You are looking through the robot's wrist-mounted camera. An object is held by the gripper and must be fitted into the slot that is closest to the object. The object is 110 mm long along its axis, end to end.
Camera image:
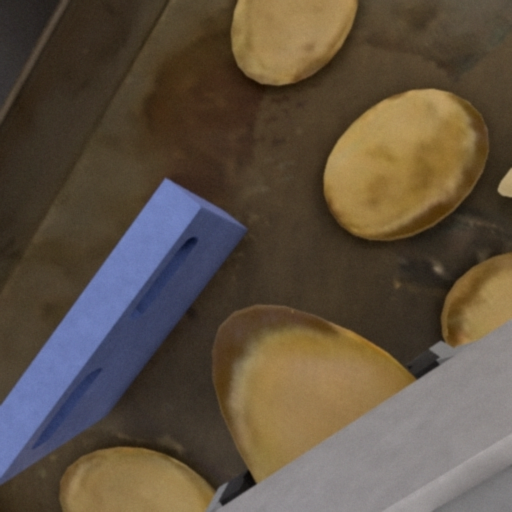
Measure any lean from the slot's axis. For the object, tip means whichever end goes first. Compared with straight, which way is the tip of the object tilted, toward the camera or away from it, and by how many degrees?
Away from the camera, 2°

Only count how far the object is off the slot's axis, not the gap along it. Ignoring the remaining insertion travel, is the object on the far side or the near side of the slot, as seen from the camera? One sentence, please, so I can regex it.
It is on the near side.

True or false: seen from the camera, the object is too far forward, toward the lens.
True

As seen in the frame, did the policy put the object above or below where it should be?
Above

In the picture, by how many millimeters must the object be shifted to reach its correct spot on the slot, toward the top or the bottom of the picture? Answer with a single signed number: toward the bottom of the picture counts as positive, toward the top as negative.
+4 mm

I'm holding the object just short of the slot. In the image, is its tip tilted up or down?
Up
